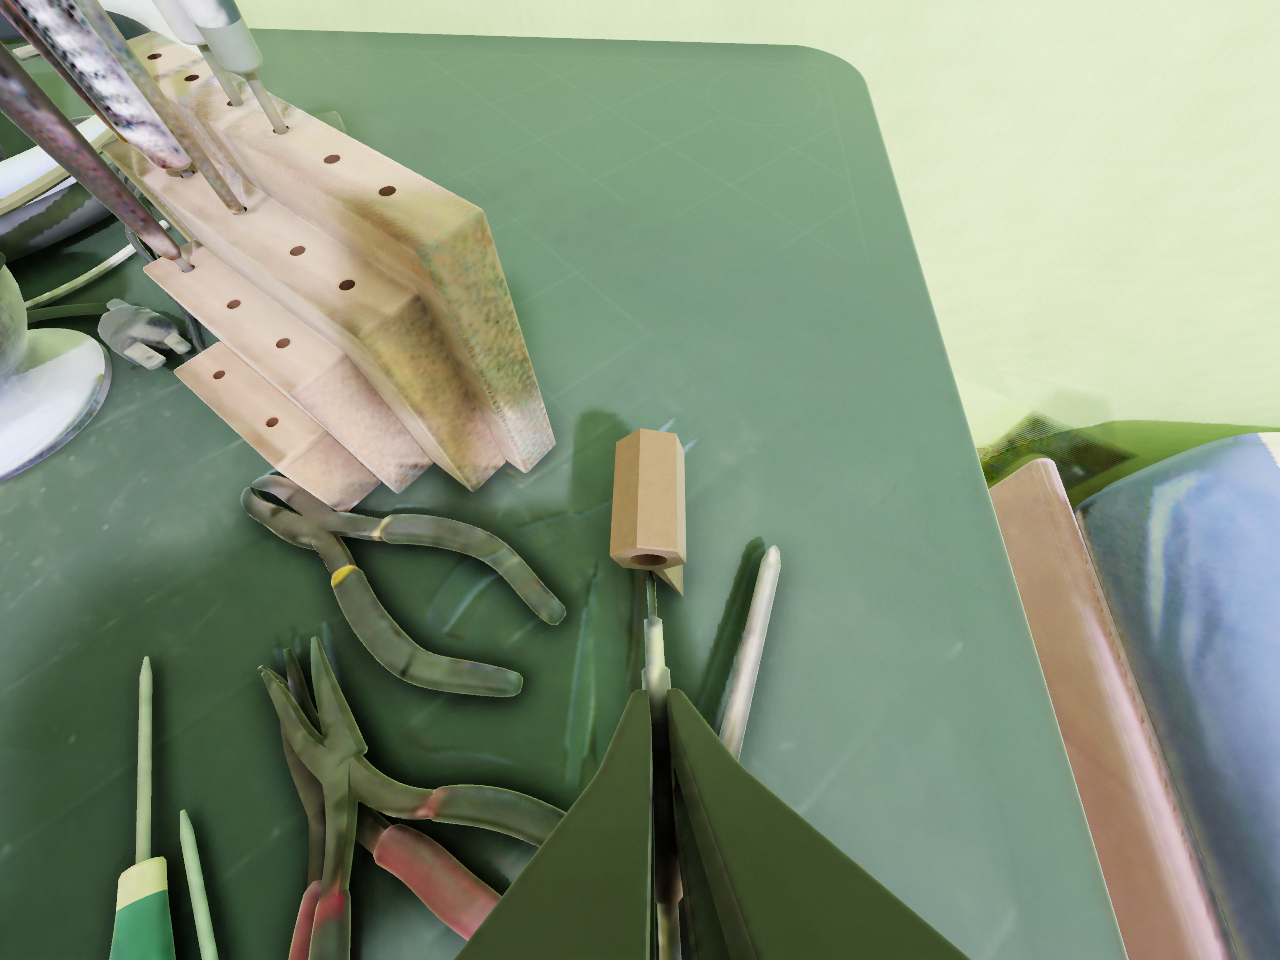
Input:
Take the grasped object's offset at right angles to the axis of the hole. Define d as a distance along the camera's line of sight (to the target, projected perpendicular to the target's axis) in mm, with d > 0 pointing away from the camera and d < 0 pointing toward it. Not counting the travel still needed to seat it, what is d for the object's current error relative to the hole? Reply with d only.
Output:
7.7
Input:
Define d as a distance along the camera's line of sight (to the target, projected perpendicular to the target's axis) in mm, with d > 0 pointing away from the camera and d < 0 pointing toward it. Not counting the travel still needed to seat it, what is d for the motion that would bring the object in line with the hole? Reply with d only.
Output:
-7.7
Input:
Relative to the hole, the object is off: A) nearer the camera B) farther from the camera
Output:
B
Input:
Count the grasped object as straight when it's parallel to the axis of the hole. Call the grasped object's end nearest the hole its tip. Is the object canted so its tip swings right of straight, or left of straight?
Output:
Left
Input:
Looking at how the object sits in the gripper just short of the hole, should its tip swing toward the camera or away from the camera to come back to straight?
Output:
Its tip should swing 2° toward the camera.
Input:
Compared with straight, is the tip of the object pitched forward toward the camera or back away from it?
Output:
The tip is pitched back away from the camera.
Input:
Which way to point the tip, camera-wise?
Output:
Toward the camera.
